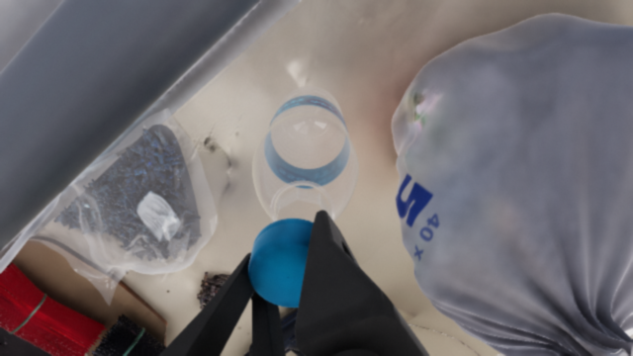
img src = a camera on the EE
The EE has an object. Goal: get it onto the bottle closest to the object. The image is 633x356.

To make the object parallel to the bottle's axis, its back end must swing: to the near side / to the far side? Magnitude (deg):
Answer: near side, 6°

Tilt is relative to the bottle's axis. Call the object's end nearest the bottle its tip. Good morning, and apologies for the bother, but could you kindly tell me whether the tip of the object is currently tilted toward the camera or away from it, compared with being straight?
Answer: Toward

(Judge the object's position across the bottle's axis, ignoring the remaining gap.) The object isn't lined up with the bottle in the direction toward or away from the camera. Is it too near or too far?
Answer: Too far

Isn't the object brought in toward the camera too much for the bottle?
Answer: No

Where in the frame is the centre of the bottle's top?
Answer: (301, 224)

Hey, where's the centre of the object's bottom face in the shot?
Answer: (294, 252)

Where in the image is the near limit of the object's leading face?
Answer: (297, 217)

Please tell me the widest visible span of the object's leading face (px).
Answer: 83 px

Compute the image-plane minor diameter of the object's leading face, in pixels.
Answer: 66 px

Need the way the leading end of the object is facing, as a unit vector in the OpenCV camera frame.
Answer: [0.01, -0.46, 0.89]

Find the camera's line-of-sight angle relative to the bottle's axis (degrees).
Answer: 28°

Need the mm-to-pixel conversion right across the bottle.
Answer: 2.3

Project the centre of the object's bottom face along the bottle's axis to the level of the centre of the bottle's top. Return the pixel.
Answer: (296, 229)
